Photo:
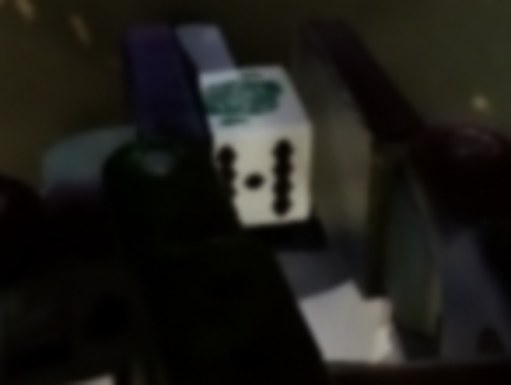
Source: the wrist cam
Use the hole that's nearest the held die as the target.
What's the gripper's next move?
Turn the held die 3.8° clockwise, as seen from its tail end. Then push it straight in.
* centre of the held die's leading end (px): [240, 193]
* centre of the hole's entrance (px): [242, 207]
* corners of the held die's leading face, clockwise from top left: [174, 165], [281, 154], [311, 223], [195, 235]
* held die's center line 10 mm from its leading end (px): [242, 134]
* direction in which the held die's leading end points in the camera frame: [0.05, 0.86, 0.51]
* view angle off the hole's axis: 52.9°
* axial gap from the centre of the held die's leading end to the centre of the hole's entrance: 2.4 mm
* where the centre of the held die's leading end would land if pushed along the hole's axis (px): [239, 206]
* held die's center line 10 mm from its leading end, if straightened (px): [243, 134]
